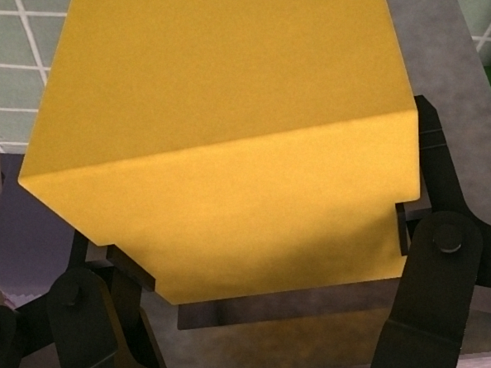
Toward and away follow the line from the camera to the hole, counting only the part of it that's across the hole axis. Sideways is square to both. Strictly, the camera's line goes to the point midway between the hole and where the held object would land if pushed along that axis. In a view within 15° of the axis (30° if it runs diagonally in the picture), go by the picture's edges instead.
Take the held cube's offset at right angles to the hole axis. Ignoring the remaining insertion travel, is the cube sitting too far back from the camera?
Yes.

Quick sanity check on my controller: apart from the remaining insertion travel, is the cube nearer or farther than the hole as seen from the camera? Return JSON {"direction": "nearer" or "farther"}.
{"direction": "farther"}

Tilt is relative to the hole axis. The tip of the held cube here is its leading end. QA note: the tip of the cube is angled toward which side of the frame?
Left
